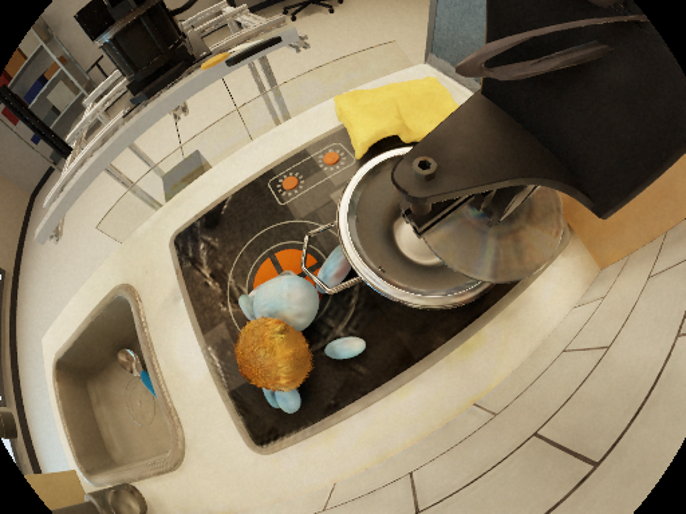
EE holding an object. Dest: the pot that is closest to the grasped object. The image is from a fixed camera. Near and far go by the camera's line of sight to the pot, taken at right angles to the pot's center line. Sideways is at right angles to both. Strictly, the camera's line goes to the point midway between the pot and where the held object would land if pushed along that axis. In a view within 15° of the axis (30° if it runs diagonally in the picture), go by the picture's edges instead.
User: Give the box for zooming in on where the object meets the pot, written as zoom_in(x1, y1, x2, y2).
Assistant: zoom_in(250, 20, 670, 440)
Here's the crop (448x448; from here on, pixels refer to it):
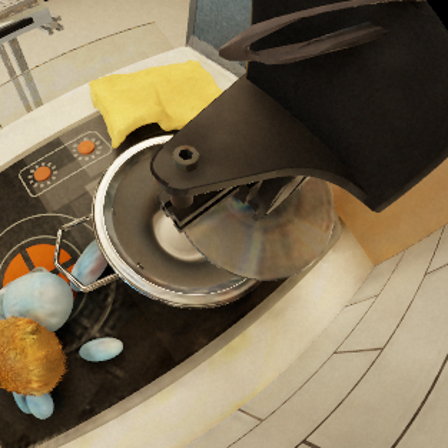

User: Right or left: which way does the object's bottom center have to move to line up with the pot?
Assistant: left

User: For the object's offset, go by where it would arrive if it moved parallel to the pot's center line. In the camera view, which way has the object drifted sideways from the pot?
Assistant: To the right

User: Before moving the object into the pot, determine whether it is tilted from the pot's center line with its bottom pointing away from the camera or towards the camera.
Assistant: away
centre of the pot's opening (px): x=192, y=206
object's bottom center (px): x=258, y=192
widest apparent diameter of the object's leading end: 171 px
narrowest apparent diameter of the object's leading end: 148 px
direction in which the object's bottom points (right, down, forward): [0.28, 0.24, 0.93]
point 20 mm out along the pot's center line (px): x=198, y=185
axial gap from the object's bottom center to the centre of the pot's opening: 18.3 mm
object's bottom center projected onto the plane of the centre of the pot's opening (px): x=246, y=210
